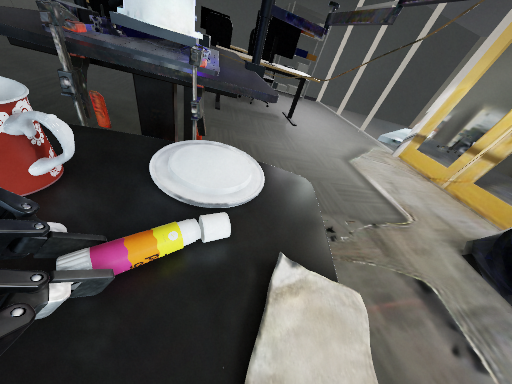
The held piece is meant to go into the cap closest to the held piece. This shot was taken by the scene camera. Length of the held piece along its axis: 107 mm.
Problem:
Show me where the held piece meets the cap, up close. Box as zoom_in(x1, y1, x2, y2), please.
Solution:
zoom_in(80, 160, 240, 320)
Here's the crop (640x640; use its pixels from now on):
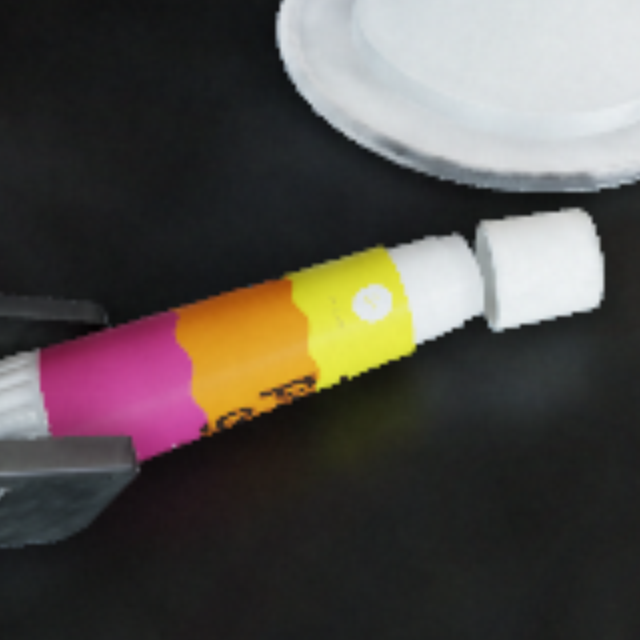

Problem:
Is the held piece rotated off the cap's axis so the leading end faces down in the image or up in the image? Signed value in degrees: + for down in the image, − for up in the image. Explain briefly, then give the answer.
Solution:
Leading end at (467, 273)
50 mm back along its center line: (269, 343)
If it were straight, that would be at (262, 310)
The difference has a component of 33.3 px down in the image
At about 4.11 px/mm, that's 33.3 / 4.11 = 8.1 mm
Its back end leans asin(8.1 / 50) = 9° that way, so its leading end points up in the image
=> -9

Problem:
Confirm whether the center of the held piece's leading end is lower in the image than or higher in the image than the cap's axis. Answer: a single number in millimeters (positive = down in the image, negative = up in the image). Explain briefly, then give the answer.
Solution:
Leading end at (467, 273), cap at (486, 276)
Gap along the axis ≈ 4.4 mm
Pushed straight in, it lands at (482, 271)
Its miss has a component of 5.6 px up in the image
Scale that way ≈ 3.54 px/mm
Offset = 5.6 / 3.54 = 1.6 mm
=> -1.6

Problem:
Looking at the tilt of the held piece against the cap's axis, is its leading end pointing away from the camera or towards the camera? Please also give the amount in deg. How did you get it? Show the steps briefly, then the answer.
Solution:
If it were straight, the held piece would be seen about 82° from end-on
It's seen about 72° from end-on
Its back end leans 82 - 72 = 10° towards the camera, so its leading end points away from the camera
=> 10 degrees away

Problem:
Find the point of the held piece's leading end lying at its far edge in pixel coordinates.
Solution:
(454, 277)

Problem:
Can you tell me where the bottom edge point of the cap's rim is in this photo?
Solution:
(493, 326)

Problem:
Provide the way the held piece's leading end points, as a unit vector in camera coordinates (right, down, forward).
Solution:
[0.75, -0.21, 0.62]
